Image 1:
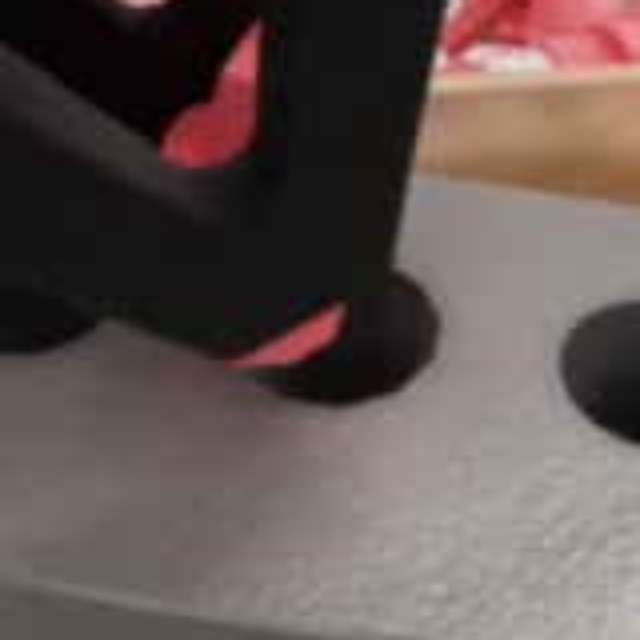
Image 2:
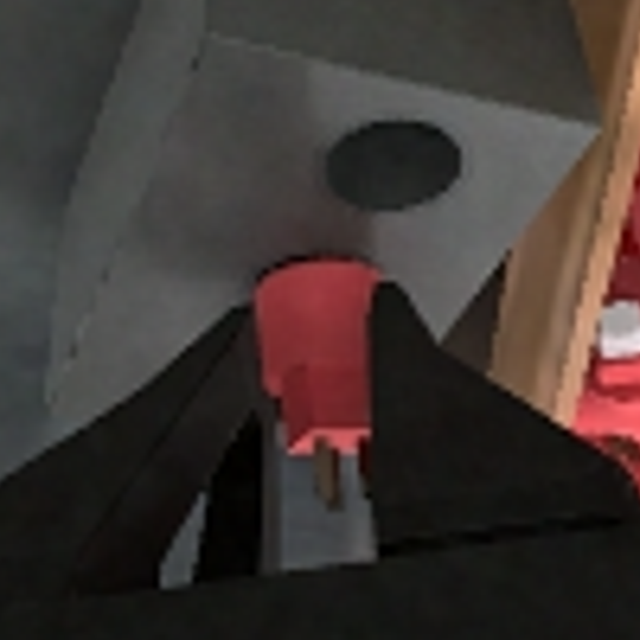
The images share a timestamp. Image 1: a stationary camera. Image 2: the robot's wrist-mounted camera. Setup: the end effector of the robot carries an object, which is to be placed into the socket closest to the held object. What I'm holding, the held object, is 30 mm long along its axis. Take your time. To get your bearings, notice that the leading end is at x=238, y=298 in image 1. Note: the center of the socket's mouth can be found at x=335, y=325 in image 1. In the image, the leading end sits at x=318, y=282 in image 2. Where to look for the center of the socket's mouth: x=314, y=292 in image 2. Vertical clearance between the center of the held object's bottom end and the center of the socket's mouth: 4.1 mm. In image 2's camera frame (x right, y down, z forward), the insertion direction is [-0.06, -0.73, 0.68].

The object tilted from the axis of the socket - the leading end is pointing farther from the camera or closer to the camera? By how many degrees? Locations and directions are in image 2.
closer, 15.3°
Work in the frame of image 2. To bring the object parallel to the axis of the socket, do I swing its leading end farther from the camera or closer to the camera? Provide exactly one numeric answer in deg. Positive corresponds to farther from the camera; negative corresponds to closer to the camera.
+15.3
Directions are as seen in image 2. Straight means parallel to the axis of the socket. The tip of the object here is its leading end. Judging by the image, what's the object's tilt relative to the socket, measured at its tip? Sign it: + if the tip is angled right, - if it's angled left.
-2.2°
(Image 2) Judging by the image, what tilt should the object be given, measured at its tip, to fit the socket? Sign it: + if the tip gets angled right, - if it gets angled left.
2.2°
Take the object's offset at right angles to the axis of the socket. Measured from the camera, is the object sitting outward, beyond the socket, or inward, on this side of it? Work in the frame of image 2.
Inward
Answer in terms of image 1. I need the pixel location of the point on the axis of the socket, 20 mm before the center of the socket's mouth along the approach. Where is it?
x=337, y=128
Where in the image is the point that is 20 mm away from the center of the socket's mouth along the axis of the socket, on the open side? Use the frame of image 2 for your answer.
x=323, y=418
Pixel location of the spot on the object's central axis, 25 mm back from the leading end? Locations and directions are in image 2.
x=339, y=468
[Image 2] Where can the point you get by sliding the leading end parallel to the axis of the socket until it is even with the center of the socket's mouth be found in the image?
x=316, y=257
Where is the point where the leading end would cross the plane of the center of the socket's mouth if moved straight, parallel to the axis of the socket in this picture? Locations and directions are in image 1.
x=241, y=334
